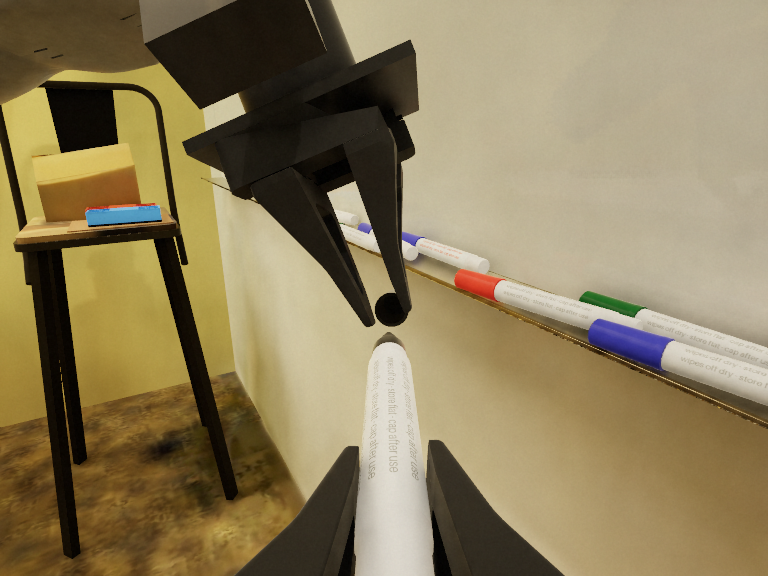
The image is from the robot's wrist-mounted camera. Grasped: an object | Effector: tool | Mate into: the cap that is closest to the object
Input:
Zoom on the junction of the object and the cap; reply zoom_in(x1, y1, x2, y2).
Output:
zoom_in(340, 270, 450, 380)
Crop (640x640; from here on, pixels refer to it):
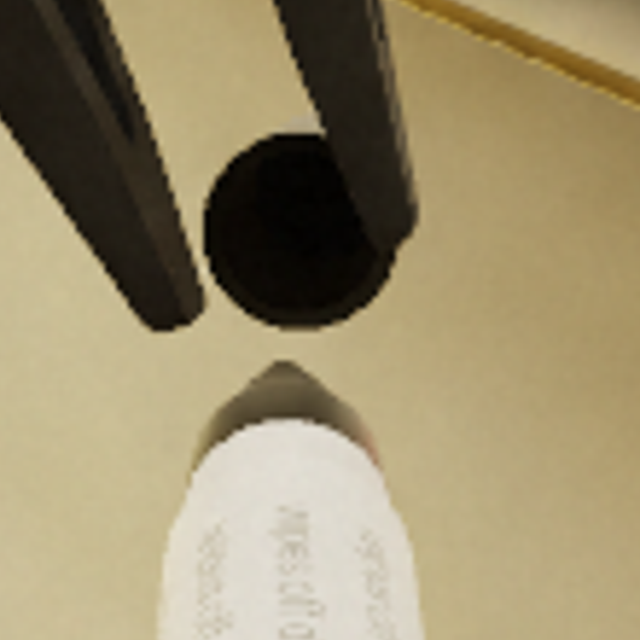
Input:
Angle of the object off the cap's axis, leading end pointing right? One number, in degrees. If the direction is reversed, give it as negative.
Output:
-4
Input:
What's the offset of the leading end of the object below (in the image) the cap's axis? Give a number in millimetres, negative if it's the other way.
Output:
6.9
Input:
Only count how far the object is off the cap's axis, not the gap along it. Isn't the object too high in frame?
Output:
No
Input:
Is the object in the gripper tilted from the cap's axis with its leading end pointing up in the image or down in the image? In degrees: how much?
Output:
11 deg up
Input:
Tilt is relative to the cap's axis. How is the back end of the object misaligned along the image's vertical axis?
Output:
Tilted down
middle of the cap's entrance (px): [300, 231]
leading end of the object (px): [283, 374]
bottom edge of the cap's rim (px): [300, 312]
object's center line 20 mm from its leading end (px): [286, 477]
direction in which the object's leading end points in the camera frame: [0.00, -0.26, 0.97]
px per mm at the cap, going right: 11.3
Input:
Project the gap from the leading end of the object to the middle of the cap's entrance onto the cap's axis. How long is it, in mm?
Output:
Can't tell exactly when looking along the axis: roughly 21 to 46 mm. A side view would settle it.
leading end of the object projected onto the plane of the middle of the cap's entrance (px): [310, 309]
